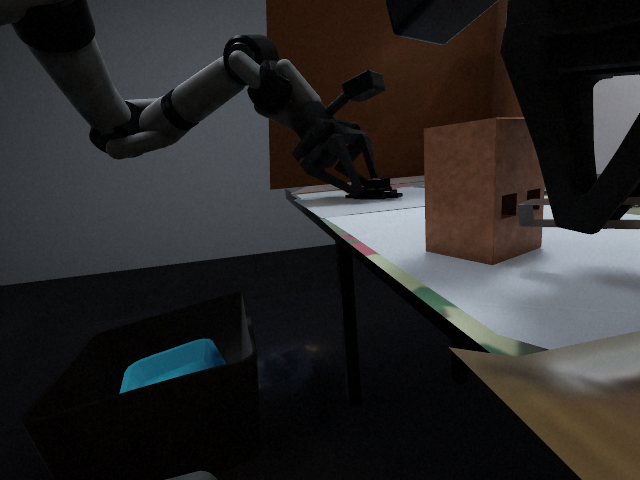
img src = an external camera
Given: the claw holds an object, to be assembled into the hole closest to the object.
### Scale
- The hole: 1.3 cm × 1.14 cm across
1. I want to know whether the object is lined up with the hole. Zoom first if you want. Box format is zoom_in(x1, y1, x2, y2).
zoom_in(470, 170, 570, 270)
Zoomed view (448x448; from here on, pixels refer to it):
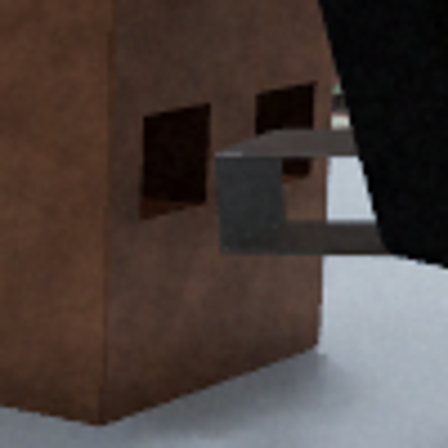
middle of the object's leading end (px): (246, 190)
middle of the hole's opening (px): (175, 161)
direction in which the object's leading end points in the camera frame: [-0.54, -0.06, 0.84]
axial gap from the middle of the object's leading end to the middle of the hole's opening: 1.04 cm
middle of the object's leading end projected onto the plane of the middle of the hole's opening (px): (149, 183)
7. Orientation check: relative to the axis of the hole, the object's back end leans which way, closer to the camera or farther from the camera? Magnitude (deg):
0°
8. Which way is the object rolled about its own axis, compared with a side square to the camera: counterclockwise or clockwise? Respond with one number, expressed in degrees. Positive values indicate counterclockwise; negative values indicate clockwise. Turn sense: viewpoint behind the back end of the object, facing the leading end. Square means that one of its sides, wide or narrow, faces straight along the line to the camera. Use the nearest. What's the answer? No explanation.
13
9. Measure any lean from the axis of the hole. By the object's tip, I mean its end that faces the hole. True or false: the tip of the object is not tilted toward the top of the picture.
True
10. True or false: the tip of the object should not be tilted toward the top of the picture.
False
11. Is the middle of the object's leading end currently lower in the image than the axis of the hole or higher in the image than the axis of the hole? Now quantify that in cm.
lower, 0.26 cm
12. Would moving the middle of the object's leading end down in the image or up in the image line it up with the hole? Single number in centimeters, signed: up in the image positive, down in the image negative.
0.26
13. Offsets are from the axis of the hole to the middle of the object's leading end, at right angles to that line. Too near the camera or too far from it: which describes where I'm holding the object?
Too near the camera.
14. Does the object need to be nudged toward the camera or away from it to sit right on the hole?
Away from it
